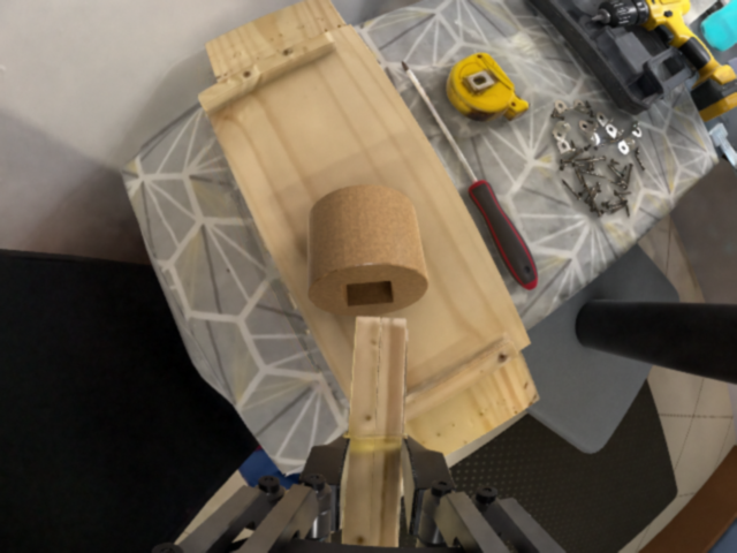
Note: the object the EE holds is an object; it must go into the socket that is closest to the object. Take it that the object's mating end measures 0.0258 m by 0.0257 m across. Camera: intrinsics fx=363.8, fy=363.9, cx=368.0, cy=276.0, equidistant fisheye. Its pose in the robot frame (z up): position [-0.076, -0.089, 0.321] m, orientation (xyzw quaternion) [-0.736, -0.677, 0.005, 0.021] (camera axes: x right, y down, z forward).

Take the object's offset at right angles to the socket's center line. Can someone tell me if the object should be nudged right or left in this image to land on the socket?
It should be nudged left.
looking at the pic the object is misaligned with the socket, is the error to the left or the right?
to the right
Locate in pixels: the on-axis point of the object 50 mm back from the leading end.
(377, 427)
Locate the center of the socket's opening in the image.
(368, 294)
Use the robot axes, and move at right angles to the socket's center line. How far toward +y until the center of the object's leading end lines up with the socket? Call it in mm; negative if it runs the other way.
-5.2
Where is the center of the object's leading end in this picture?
(382, 326)
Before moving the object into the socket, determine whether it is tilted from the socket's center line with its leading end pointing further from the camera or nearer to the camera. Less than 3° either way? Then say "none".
none
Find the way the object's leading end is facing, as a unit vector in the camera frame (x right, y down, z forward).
[0.06, -0.89, 0.46]
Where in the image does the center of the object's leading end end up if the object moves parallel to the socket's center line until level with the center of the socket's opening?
(378, 289)
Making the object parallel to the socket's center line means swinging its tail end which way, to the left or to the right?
right
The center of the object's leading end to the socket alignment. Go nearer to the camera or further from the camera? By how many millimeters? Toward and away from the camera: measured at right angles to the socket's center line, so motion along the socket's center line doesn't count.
further, 4.6 mm
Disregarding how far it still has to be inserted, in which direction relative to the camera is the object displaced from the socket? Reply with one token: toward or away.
toward
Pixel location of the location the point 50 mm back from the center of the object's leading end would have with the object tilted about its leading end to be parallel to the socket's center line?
(393, 426)
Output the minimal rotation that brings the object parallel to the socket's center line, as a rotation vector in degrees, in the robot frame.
[-4, 0, 7]
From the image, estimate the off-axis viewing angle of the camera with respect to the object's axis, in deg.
71°
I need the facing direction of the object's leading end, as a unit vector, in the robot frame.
[-0.90, 0.14, -0.42]
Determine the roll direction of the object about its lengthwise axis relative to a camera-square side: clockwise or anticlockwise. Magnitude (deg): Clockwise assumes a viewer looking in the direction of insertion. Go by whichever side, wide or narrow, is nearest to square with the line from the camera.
clockwise, 1°
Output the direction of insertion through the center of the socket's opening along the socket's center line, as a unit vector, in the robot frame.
[-0.90, 0.00, -0.43]
